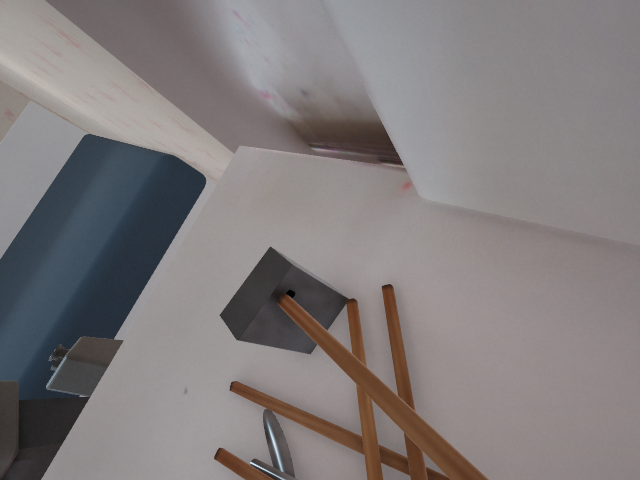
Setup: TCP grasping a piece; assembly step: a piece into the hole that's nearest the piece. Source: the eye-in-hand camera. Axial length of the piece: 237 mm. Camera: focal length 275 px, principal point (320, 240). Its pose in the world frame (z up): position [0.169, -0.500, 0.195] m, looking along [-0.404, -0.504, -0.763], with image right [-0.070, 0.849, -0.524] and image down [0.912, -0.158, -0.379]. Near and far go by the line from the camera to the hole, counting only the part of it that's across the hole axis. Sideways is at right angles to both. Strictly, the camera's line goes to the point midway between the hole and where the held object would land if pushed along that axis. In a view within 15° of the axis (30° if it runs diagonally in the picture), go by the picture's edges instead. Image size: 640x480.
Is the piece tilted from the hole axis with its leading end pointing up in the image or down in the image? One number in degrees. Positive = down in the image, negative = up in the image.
1
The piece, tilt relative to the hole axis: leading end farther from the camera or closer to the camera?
farther
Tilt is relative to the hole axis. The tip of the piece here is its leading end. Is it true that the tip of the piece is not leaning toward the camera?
Yes
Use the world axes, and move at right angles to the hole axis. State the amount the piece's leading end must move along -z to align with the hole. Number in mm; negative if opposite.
4.7
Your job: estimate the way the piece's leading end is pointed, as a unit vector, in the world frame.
[-0.57, -0.82, -0.06]
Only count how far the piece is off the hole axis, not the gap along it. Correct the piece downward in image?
No
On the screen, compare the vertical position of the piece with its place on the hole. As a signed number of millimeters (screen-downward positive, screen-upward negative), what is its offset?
+3.6 mm
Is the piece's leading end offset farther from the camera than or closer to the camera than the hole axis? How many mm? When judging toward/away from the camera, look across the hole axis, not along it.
closer, 3.9 mm
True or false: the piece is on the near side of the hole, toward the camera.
True
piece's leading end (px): (282, 299)
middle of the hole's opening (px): (288, 296)
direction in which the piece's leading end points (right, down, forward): [-0.63, -0.37, 0.69]
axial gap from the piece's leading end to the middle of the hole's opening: 1.2 mm
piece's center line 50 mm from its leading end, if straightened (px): (341, 357)
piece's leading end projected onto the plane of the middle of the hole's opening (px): (281, 298)
